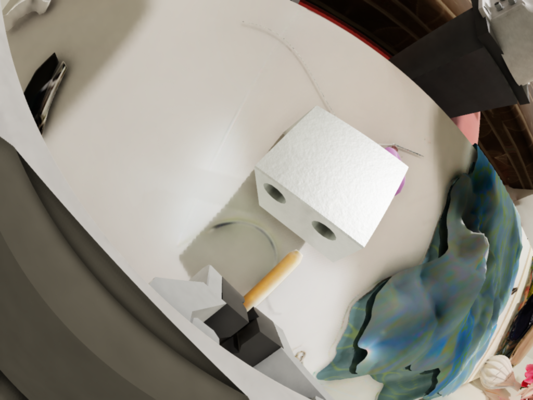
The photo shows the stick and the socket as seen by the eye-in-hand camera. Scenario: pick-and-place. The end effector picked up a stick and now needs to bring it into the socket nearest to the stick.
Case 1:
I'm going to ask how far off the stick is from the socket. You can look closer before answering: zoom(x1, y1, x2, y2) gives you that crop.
zoom(210, 170, 370, 330)
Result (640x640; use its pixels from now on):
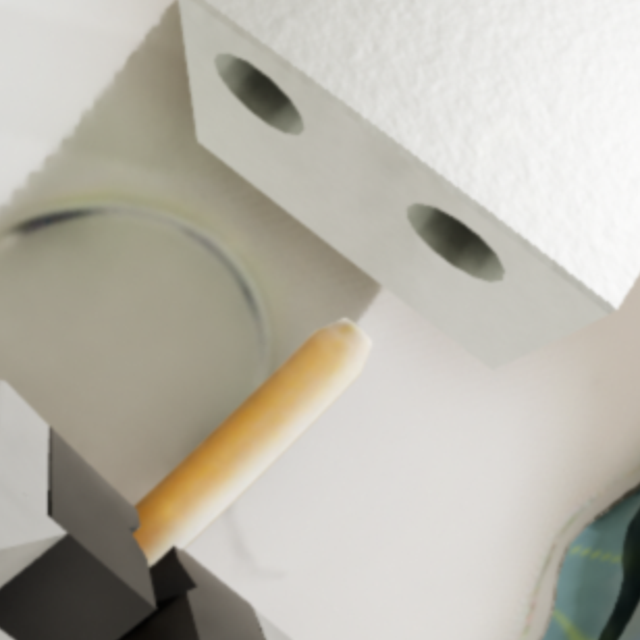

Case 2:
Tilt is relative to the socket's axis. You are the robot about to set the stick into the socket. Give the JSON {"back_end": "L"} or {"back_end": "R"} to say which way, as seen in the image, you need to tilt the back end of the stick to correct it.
{"back_end": "R"}

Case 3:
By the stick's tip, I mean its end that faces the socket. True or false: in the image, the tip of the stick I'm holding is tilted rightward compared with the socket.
True

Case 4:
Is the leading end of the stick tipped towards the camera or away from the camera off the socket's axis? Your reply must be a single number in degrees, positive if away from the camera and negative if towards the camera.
+0.2

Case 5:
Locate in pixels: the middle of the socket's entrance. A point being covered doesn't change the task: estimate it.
(454, 243)

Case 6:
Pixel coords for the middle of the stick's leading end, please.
(358, 331)

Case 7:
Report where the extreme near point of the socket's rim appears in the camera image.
(468, 226)

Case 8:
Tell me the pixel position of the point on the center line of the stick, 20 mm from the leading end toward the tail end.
(180, 507)

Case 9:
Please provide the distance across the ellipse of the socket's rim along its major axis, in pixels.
120 px

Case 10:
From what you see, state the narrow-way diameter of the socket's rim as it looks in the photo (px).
40 px

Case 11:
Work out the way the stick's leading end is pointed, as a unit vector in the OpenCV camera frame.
[0.71, -0.66, 0.26]

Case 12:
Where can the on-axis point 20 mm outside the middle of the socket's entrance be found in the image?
(301, 438)

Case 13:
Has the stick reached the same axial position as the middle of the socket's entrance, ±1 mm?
No

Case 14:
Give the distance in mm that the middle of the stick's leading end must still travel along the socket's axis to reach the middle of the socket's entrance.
10 mm

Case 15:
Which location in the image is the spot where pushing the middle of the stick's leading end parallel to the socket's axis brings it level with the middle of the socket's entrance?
(432, 236)
